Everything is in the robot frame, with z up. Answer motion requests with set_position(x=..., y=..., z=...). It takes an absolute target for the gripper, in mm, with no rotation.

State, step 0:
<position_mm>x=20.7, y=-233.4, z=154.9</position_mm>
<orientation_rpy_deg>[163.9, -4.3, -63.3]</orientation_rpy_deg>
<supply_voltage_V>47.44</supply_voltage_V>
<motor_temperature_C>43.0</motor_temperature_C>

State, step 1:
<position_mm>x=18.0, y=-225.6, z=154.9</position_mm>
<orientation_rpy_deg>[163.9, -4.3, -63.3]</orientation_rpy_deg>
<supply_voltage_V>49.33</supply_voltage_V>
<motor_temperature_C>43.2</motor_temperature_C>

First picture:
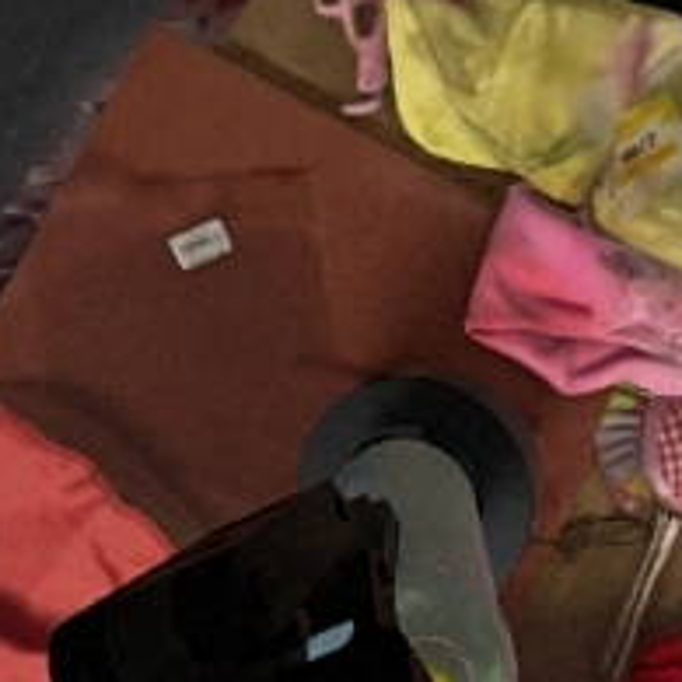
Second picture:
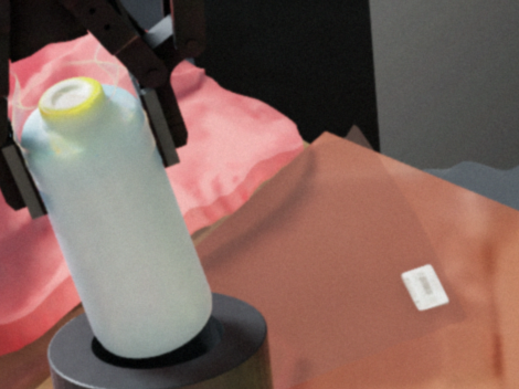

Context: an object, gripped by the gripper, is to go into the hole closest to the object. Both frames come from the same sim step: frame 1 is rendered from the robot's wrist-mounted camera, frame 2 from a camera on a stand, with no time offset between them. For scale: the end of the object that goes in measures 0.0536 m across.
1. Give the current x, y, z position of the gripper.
x=18.0, y=-225.6, z=154.9

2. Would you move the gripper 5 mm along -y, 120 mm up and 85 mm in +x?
set_position(x=103.0, y=-230.6, z=274.9)
